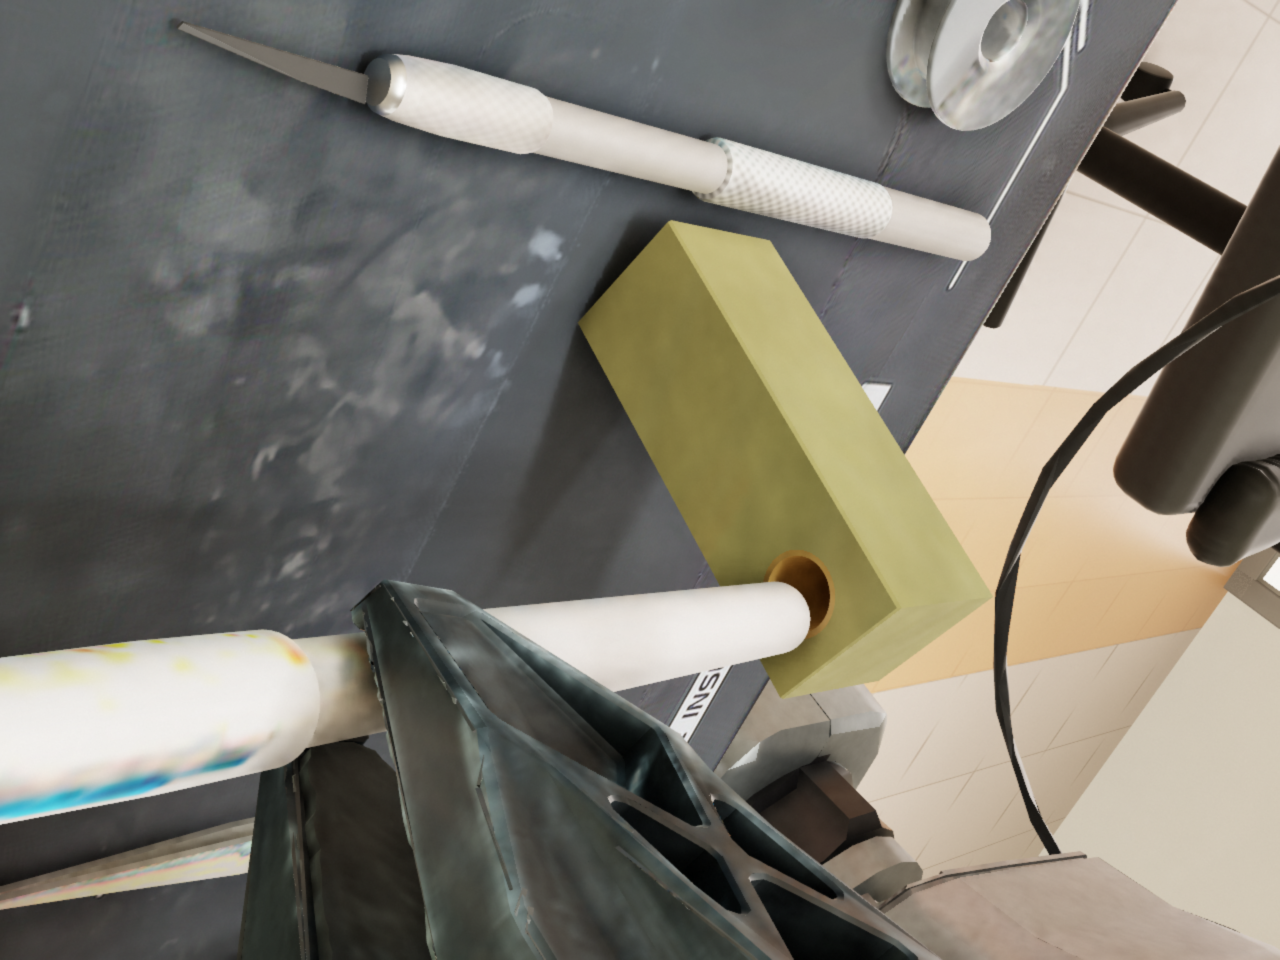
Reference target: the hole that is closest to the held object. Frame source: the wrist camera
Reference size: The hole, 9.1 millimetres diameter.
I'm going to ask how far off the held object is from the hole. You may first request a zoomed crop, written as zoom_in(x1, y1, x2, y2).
zoom_in(500, 450, 860, 810)
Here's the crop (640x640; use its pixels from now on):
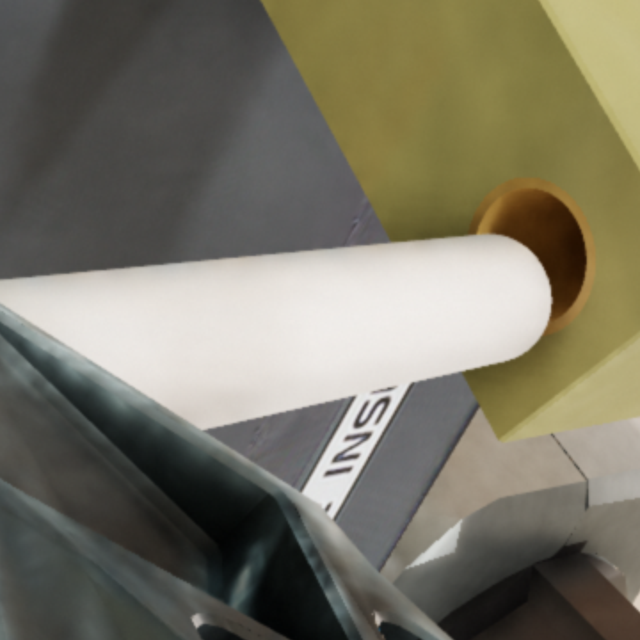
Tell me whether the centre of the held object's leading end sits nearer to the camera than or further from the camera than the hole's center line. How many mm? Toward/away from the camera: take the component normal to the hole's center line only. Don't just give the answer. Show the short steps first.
Leading end at (491, 297), hole at (529, 256)
Gap along the axis ≈ 2.2 mm
Pushed straight in, it lands at (512, 295)
Its miss has a component of 21.9 px further from the camera
Scale that way ≈ 12.22 px/mm
Offset = 21.9 / 12.22 = 1.8 mm
So: 1.8 mm further
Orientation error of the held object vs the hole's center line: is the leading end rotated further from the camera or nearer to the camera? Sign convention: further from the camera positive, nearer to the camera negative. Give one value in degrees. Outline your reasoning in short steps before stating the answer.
If it were straight, the held object would be seen about 37° from end-on
It's seen about 21° from end-on
Its back end leans 37 - 21 = 16° nearer to the camera, so its leading end points further from the camera
So: 16
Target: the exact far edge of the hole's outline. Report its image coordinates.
(475, 262)
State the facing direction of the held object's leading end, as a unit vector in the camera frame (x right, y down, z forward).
[0.43, 0.03, 0.90]
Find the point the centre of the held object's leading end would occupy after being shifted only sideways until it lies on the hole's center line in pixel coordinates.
(509, 258)
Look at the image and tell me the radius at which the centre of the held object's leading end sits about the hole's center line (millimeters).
3.0
